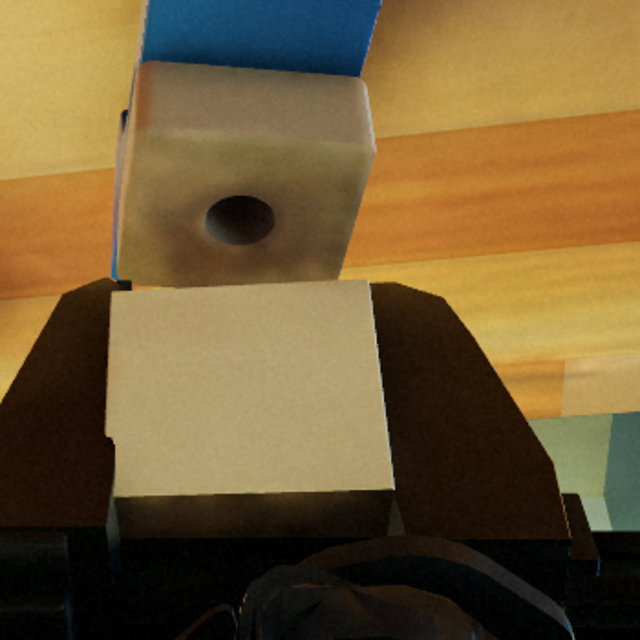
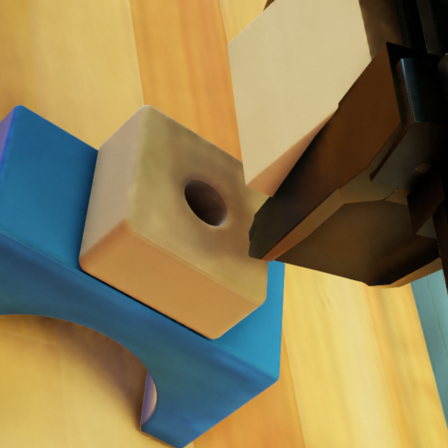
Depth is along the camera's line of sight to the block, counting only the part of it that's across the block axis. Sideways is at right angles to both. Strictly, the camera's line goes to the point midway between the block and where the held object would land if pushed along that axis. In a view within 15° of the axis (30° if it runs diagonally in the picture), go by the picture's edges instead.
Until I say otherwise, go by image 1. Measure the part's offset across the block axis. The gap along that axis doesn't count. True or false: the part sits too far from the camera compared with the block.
True

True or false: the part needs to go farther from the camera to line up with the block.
False

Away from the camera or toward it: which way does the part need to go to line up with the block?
toward

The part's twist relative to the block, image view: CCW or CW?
CCW

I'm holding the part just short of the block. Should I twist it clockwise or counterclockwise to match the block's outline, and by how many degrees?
Clockwise, 11 degrees.
